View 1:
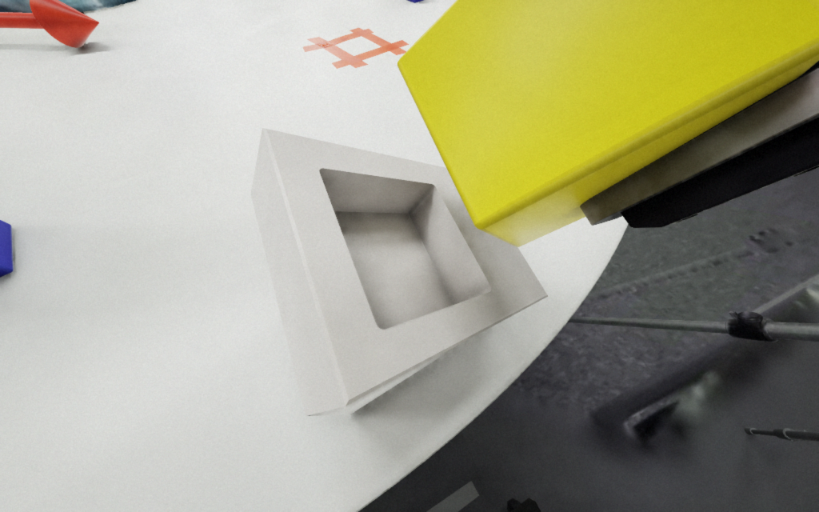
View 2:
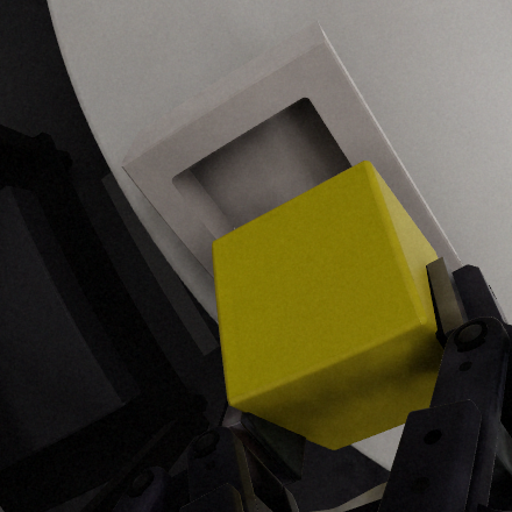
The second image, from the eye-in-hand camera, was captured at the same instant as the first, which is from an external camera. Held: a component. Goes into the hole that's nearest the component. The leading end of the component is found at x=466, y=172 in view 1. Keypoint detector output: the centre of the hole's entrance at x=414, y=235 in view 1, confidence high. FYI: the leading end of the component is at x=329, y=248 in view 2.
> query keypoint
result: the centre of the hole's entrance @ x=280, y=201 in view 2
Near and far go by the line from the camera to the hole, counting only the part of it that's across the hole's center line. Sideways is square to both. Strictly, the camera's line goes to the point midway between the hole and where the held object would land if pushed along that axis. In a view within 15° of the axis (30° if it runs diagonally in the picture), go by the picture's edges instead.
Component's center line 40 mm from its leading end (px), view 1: x=613, y=74
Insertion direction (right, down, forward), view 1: [-0.54, 0.50, 0.68]
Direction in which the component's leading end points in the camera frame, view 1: [-0.78, 0.44, 0.46]
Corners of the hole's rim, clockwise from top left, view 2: x=169, y=179, x=306, y=95, x=388, y=220, x=260, y=292
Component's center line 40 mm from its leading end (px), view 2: x=364, y=368
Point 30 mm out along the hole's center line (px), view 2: x=284, y=253
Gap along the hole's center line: 0.0214 m
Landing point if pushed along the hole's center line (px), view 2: x=322, y=212
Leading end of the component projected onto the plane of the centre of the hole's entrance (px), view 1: x=426, y=214
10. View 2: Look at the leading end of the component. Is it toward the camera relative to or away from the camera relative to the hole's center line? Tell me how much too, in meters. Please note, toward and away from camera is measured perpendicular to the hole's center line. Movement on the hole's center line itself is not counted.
Away, 0.0058 m
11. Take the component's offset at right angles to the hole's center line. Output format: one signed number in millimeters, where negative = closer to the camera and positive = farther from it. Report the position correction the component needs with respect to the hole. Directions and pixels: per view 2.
-5.8
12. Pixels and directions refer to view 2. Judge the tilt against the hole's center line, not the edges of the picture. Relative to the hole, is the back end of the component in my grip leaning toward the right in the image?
Yes
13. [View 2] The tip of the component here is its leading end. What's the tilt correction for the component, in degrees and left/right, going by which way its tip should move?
3.8° right
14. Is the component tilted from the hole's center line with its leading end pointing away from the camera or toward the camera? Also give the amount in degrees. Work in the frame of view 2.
Toward, 18.4°
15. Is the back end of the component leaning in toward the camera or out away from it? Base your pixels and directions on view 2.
away
